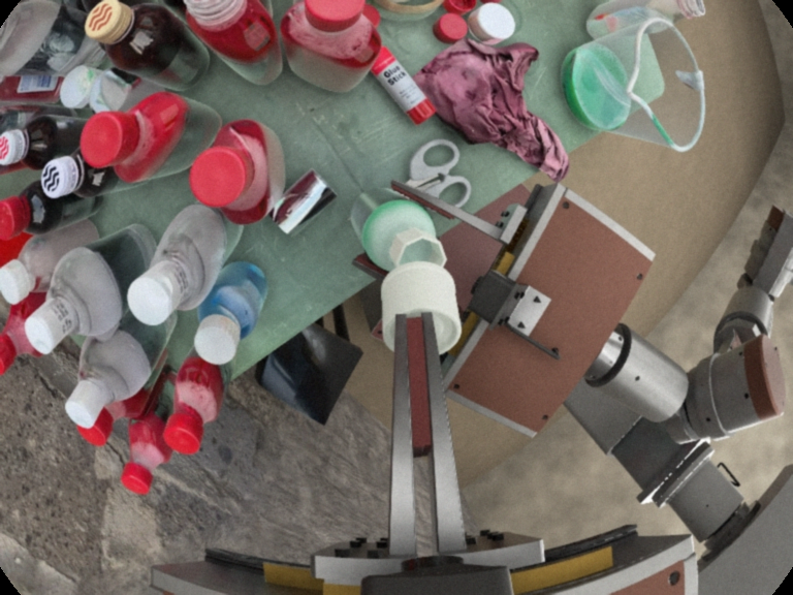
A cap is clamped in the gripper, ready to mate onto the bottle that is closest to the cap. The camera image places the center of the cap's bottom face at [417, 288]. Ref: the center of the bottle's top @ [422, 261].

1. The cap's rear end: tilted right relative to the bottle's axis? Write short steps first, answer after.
Leading end at [417, 288]
10 mm back along its center line: [419, 305]
If it were straight, that would be at [425, 298]
The difference has a component of 4.8 px left
At about 2.4 px/mm, that's 4.8 / 2.4 = 2.0 mm
Its rear end leans asin(2.0 / 10) = 12° that way, so its leading end points right
So: no
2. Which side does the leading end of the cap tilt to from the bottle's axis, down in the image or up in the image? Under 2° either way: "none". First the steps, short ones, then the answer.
Leading end at [417, 288]
10 mm back along its center line: [419, 305]
If it were straight, that would be at [425, 298]
The difference has a component of 6.7 px down in the image
At about 2.24 px/mm, that's 6.7 / 2.24 = 3.0 mm
Its rear end leans asin(3.0 / 10) = 17° that way, so its leading end points up in the image
So: up
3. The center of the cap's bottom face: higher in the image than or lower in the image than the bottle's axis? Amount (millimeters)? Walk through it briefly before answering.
Leading end at [417, 288], bottle at [422, 261]
Gap along the axis ≈ 22.5 mm
Pushed straight on, it lands at [404, 270]
Its miss has a component of 7.7 px down in the image
Scale that way ≈ 1.93 px/mm
Offset = 7.7 / 1.93 = 4.0 mm
So: 4.0 mm lower
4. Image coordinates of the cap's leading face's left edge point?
[381, 287]
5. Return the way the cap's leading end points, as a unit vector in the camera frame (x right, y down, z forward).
[-0.02, -0.69, 0.73]
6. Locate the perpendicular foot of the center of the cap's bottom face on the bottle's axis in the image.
[437, 278]
